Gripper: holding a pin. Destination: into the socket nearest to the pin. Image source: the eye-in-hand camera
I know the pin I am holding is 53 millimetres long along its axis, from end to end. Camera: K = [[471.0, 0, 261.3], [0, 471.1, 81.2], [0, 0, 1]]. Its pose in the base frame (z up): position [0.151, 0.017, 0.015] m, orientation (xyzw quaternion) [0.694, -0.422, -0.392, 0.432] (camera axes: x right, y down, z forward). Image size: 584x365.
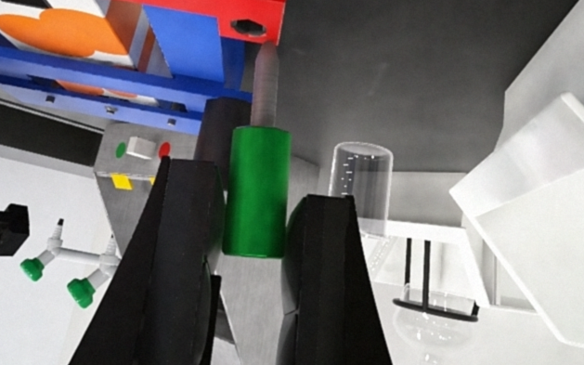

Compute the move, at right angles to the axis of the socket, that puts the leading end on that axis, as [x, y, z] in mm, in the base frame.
[3.0, 6.9, 0.0]
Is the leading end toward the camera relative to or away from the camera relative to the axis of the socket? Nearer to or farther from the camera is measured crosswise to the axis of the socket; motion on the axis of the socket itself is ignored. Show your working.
Leading end at [268, 42], socket at [248, 28]
Gap along the axis ≈ 0.6 mm
Pushed straight in, it lands at [269, 40]
Its miss has a component of 7.5 px away from the camera
Scale that way ≈ 1.6 px/mm
Offset = 7.5 / 1.6 = 4.7 mm
=> away
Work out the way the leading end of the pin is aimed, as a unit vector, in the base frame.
[-0.03, 0.10, -0.99]
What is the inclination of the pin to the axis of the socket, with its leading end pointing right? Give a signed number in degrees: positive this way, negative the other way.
-6
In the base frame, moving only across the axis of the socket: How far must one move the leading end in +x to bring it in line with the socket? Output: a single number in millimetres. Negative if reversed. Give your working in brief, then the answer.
Move right ≈ -5.9 mm, along [0.26, -0.97, 0.00]
Move away from the camera ≈ -4.7 mm, along [-0.97, -0.26, 0.00]
x: -5.9 × 0.26 + -4.7 × -0.97 = 3.0 mm
=> 3.0
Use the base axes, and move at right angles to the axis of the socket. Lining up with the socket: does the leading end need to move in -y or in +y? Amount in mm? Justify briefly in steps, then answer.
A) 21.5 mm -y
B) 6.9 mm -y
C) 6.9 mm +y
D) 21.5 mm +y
Move right ≈ -5.9 mm, along [0.26, -0.97, 0.00]
Move away from the camera ≈ -4.7 mm, along [-0.97, -0.26, 0.00]
y: -5.9 × -0.97 + -4.7 × -0.26 = 6.9 mm
=> C
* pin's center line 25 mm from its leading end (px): [261, 135]
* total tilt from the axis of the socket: 6 degrees
